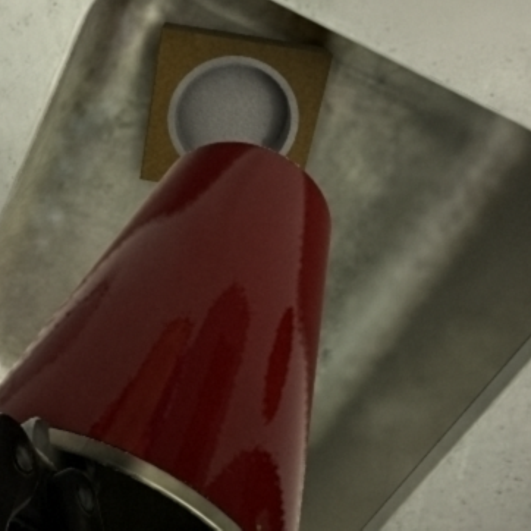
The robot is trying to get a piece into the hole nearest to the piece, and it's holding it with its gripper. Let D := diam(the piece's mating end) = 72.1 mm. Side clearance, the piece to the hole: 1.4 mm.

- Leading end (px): [242, 215]
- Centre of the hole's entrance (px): [232, 120]
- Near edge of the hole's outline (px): [229, 63]
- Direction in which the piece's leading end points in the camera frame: [0.35, -0.52, 0.78]
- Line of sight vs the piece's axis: 38°

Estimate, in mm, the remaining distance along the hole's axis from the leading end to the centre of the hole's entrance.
Can't tell exactly from this far: about 137 to 181 mm. A closer look would help.
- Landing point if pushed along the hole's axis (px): [236, 106]

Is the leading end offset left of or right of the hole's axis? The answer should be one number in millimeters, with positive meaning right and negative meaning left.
+3

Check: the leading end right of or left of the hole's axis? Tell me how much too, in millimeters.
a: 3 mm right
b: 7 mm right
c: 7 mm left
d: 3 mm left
a

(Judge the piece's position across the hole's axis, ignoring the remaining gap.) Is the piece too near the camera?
Yes

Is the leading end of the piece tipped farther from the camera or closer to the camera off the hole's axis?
Closer

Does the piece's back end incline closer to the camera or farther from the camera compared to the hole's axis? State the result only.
Farther

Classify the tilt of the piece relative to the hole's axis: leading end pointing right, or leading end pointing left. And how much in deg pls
15° right

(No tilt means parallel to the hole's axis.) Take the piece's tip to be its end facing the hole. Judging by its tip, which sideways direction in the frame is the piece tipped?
Right
